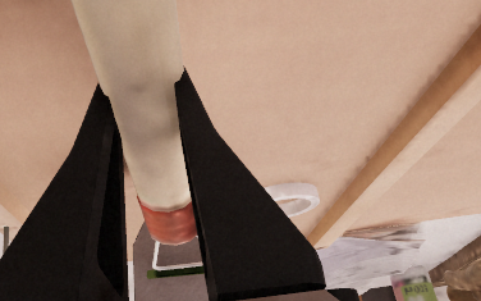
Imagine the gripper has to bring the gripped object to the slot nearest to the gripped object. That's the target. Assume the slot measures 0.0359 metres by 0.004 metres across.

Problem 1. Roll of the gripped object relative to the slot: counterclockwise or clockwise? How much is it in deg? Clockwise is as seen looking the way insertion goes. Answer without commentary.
1° counterclockwise

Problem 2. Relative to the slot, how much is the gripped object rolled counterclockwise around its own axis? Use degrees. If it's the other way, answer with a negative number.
1

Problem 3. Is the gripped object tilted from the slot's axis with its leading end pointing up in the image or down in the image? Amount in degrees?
8° down

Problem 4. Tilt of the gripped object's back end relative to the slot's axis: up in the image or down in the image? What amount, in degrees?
8° up

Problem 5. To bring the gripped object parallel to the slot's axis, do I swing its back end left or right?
right

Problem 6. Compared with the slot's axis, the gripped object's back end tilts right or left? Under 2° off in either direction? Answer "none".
left

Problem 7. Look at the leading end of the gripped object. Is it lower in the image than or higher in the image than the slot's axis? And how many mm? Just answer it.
0.7 mm higher

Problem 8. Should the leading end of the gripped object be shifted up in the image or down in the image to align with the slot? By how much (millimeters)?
0.7 mm down
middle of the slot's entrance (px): [186, 270]
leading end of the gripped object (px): [184, 266]
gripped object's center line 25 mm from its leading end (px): [181, 249]
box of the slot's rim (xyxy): [153, 264, 219, 277]
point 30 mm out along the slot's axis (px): [184, 259]
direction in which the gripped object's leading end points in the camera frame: [0.06, 0.57, 0.82]

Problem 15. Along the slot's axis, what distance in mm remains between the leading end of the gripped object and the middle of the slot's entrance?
Unclear from nearly end-on: probably 0 to 15 mm. A look from the side would settle it.
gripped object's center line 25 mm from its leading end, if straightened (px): [183, 256]
